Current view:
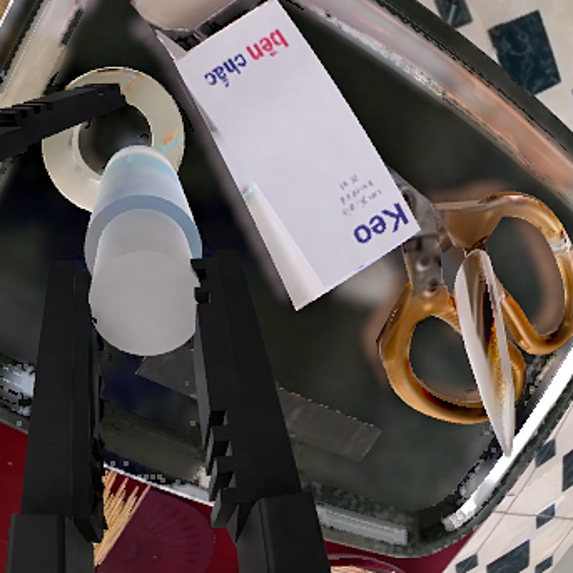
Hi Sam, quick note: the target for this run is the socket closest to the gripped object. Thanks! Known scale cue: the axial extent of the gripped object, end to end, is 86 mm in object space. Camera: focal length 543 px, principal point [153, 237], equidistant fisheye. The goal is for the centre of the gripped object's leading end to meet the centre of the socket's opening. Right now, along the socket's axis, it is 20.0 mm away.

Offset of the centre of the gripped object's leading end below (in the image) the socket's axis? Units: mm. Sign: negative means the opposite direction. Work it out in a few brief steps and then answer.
Leading end at [139, 180], socket at [112, 141]
Gap along the axis ≈ 20.0 mm
Pushed straight in, it lands at [139, 173]
Its miss has a component of 32.4 px down in the image
Scale that way ≈ 3.03 px/mm
Offset = 32.4 / 3.03 = 10.7 mm
Answer: 10.7

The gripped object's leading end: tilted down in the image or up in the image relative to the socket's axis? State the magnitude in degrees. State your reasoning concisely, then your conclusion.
Leading end at [139, 180]
50 mm back along its center line: [141, 231]
If it were straight, that would be at [140, 210]
The difference has a component of 21.3 px down in the image
At about 4.82 px/mm, that's 21.3 / 4.82 = 4.4 mm
Its back end leans asin(4.4 / 50) = 5° that way, so its leading end points up in the image
Answer: Up, 5°

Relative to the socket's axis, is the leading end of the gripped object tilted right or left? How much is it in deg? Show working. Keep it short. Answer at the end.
Leading end at [139, 180]
50 mm back along its center line: [141, 231]
If it were straight, that would be at [140, 210]
The difference has a component of 1.8 px right
At about 4.92 px/mm, that's 1.8 / 4.92 = 0.4 mm
Its back end leans asin(0.4 / 50) = 0° that way
Answer: 0°

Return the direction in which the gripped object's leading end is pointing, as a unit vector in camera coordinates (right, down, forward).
[-0.03, -0.31, 0.95]

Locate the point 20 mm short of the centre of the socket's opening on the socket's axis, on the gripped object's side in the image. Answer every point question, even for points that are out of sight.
[109, 144]

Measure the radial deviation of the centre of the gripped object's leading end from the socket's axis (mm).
13.9 mm
